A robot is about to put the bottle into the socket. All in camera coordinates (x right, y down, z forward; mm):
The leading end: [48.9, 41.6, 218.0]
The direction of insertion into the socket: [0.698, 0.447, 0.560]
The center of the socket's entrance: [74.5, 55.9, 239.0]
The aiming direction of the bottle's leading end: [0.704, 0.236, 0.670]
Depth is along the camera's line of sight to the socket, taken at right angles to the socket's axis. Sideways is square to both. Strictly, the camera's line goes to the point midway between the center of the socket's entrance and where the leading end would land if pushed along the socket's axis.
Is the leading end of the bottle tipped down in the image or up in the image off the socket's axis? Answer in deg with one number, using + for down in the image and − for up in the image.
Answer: -11
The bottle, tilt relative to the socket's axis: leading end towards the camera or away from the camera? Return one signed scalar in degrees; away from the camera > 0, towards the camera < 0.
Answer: 8
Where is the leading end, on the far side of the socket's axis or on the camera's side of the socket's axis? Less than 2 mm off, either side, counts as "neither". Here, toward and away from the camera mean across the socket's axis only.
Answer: neither
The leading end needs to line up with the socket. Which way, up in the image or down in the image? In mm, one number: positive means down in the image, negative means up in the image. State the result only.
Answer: -1.8
